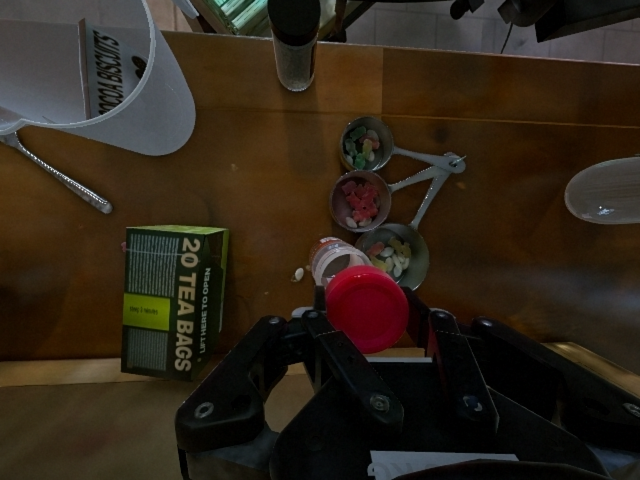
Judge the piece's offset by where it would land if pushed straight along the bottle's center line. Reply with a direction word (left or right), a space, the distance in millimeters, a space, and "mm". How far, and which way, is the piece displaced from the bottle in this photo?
right 3.1 mm
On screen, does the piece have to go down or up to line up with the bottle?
Up
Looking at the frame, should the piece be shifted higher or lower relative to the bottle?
Higher
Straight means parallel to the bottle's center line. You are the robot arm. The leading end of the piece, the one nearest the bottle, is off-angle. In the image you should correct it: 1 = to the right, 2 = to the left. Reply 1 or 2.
2
